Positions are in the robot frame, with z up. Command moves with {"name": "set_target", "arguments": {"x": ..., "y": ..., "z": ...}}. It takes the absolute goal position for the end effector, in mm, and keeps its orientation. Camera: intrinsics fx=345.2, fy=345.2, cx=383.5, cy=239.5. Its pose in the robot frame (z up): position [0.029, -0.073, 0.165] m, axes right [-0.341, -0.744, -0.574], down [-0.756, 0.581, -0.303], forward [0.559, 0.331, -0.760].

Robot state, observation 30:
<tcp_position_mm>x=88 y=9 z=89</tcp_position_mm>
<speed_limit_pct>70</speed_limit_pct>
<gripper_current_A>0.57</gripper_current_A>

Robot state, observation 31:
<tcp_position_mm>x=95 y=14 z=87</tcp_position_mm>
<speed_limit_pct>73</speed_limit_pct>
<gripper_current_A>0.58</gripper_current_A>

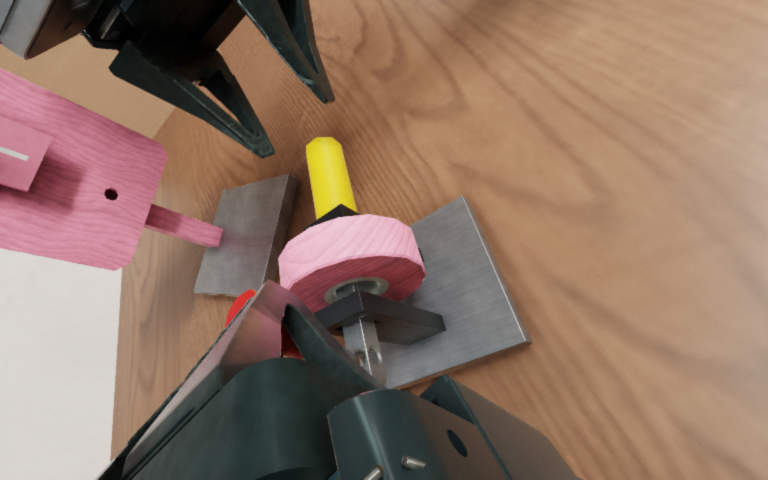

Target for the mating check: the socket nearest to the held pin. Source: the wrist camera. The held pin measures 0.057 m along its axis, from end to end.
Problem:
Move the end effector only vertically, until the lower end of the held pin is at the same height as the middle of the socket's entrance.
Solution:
{"name": "set_target", "arguments": {"x": 95, "y": 14, "z": 84}}
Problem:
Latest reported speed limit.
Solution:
73%
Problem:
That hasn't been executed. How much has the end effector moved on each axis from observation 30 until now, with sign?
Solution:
x=7 y=5 z=-2
